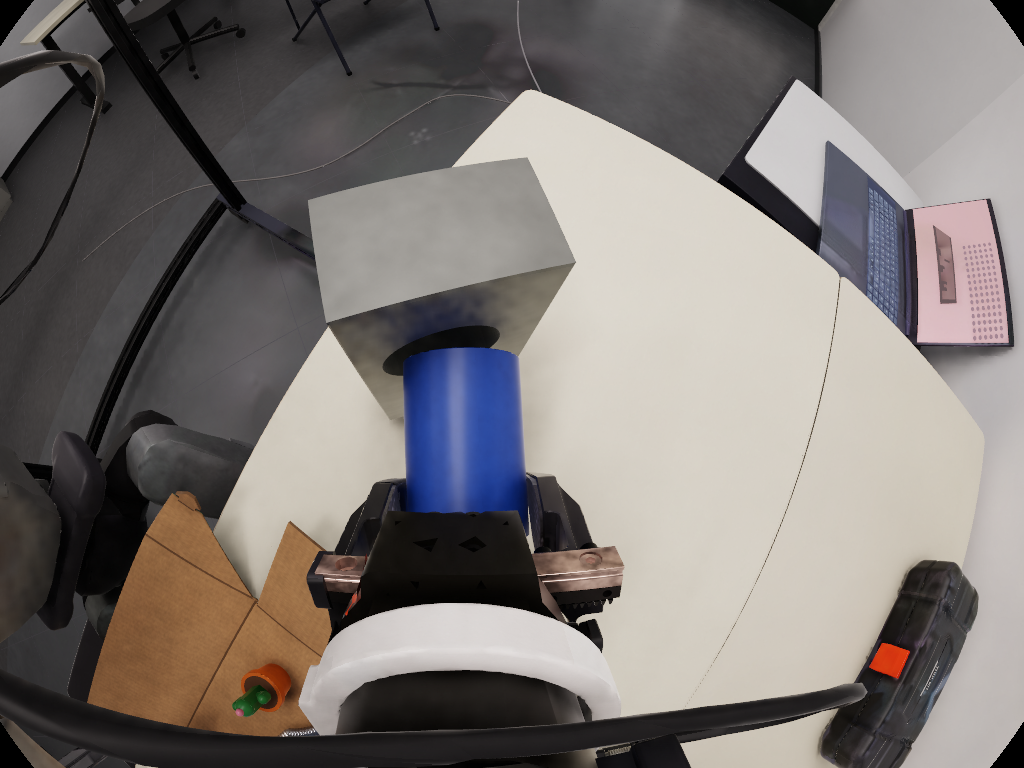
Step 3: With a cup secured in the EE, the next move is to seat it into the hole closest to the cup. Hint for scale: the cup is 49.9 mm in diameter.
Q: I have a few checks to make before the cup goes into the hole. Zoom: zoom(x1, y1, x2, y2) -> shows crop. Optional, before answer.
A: zoom(310, 260, 630, 580)
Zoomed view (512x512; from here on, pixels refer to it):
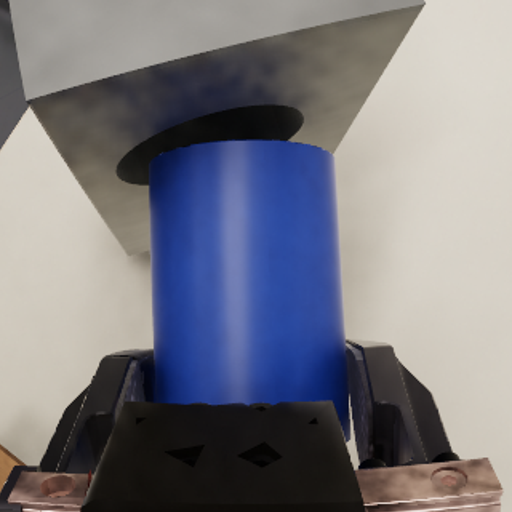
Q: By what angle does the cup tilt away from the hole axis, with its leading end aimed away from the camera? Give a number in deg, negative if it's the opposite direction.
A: -2
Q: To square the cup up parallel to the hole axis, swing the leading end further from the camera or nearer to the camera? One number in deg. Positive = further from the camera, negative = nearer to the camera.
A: +2
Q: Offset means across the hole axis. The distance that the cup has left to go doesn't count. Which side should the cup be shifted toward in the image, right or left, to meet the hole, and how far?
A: Left, 7 mm
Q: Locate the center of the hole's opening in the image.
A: [210, 148]
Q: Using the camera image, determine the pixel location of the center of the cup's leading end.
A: [242, 163]
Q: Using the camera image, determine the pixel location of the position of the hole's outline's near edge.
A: [199, 116]
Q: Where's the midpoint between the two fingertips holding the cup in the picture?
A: [251, 354]
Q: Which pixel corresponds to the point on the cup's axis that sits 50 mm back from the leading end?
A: [250, 351]
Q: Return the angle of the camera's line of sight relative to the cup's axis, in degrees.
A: 77 deg
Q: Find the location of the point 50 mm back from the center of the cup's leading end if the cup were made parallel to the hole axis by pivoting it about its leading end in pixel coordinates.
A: [300, 342]
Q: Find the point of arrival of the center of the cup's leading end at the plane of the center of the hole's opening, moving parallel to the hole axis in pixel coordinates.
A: [234, 140]
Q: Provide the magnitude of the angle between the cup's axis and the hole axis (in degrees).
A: 15 deg
